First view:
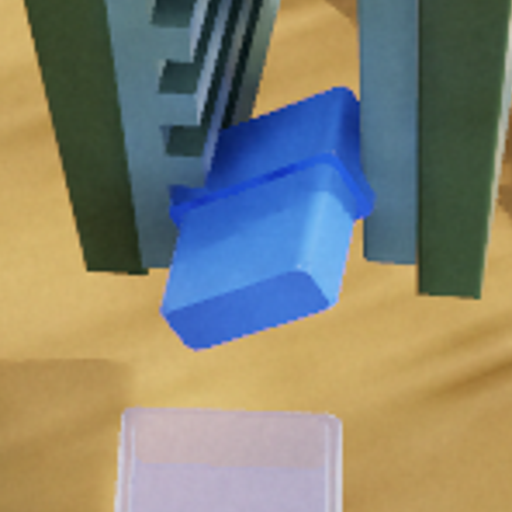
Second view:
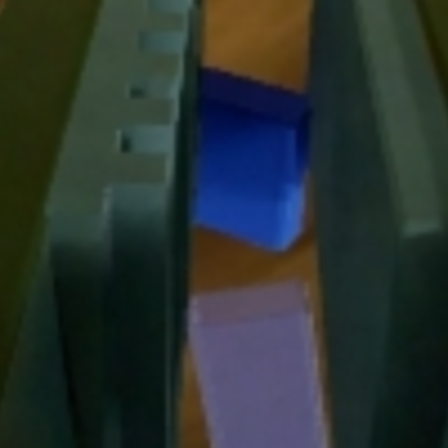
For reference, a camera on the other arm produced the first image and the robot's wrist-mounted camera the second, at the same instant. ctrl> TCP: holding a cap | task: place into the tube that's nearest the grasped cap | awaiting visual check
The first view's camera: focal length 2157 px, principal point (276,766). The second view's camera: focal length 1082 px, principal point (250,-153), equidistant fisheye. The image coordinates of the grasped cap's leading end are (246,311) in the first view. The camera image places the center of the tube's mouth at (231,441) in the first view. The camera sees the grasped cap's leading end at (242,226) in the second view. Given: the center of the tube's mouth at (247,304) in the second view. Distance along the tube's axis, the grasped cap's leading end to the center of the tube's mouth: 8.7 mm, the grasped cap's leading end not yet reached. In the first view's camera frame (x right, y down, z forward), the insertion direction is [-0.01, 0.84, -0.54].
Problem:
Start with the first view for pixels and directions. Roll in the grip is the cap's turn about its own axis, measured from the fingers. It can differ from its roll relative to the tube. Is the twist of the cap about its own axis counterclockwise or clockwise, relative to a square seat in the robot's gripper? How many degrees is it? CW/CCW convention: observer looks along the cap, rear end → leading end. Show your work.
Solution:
Across its leading end, its midline runs from (171,335) to (324,285)
Square in the fingers, that would run from (157,304) to (336,318)
So it's rolled about 28° clockwise
Final answer: clockwise, 28°

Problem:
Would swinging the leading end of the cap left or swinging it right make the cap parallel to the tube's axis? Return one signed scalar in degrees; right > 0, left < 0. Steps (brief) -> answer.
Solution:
Leading end at (246,311)
10 mm back along its center line: (277,177)
If it were straight, that would be at (250,174)
The difference has a component of 27.3 px right
At about 18.67 px/mm, that's 27.3 / 18.67 = 1.5 mm
Its rear end leans asin(1.5 / 10) = 9° that way, so its leading end points left
Final answer: 9

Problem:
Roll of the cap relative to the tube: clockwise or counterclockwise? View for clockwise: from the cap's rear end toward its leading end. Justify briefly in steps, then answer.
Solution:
Across its leading end, its midline runs from (171,335) to (324,285)
Matched to the tube, that would run from (156,298) to (336,324)
So it's rolled about 33° clockwise
Final answer: clockwise

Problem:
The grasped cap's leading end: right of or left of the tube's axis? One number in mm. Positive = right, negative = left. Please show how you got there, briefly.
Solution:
Leading end at (246,311), tube at (231,441)
Gap along the axis ≈ 8.7 mm
Pushed straight in, it lands at (242,441)
Its miss has a component of 11.6 px right
Scale that way ≈ 20.46 px/mm
Offset = 11.6 / 20.46 = 0.6 mm
Final answer: 0.6
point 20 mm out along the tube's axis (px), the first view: (240,157)
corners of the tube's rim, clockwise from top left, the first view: (133,412), (330,419), (325,470), (134,463)
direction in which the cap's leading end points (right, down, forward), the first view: [-0.16, 0.83, -0.54]
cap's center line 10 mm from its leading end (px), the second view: (245,122)
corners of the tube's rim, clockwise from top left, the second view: (190,297), (299,281), (305,310), (193,326)
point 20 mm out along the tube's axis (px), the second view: (217,110)
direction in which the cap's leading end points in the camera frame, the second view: [-0.03, 0.95, 0.30]
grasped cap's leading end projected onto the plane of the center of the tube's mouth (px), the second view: (253,303)
